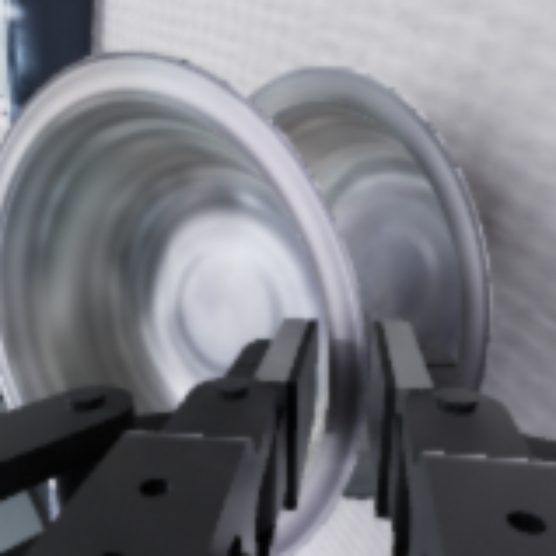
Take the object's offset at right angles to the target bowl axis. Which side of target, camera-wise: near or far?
Far.
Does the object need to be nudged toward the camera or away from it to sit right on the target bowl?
Toward it
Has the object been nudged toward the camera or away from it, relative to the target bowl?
Away from it
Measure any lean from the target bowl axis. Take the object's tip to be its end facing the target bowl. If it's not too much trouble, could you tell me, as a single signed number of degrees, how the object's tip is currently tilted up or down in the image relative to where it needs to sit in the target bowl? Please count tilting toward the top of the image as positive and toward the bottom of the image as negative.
+3°
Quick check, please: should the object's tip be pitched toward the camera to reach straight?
Yes
